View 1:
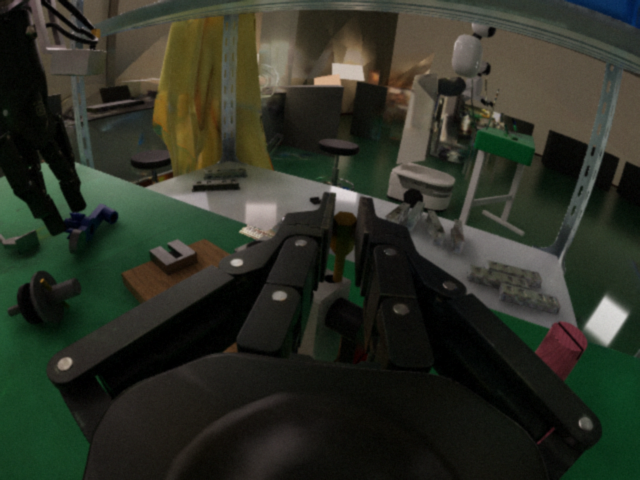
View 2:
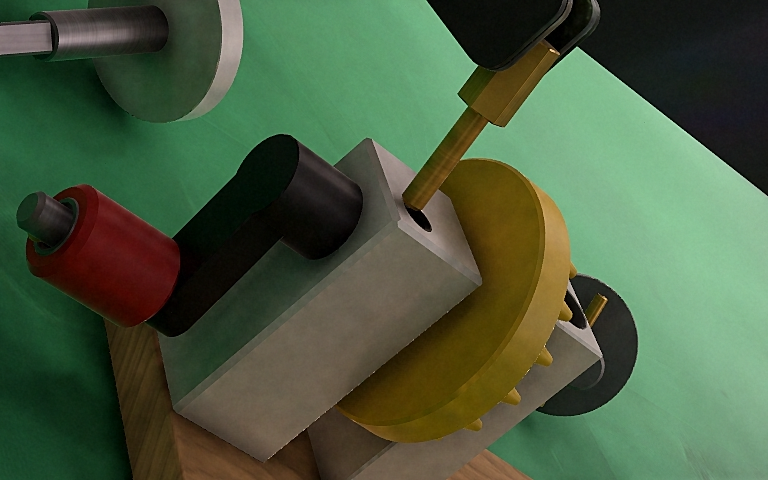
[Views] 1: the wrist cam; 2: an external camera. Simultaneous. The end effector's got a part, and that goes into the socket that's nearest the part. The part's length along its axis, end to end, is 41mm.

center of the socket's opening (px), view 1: (331, 278)
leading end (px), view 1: (337, 280)
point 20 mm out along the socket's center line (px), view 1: (335, 246)
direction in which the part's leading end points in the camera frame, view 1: [-0.05, 0.75, 0.66]
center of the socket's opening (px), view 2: (418, 216)
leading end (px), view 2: (409, 205)
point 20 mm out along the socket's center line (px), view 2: (493, 152)
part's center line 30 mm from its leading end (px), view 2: (502, 82)
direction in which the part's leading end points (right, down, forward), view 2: [-0.59, 0.78, 0.21]
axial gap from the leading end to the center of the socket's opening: 0.9 mm
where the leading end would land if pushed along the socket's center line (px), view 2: (406, 208)
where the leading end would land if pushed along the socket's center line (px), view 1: (337, 281)

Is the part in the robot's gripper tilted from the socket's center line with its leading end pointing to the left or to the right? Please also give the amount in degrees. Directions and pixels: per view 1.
right, 0.8°

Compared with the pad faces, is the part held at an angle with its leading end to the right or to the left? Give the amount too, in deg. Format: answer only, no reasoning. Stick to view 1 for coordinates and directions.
left, 0.1°

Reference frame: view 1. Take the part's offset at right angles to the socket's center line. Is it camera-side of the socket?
Yes.

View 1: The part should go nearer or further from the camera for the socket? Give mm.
Further, 1.6 mm.

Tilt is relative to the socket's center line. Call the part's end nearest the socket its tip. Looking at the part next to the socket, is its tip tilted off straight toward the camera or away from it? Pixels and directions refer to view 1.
Its tip is tilted off away from the camera.

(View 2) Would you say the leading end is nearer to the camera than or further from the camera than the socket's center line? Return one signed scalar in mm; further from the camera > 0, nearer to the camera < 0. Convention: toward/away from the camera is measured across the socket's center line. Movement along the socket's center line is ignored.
-2.5

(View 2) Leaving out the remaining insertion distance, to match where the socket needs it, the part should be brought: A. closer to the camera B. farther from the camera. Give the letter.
B
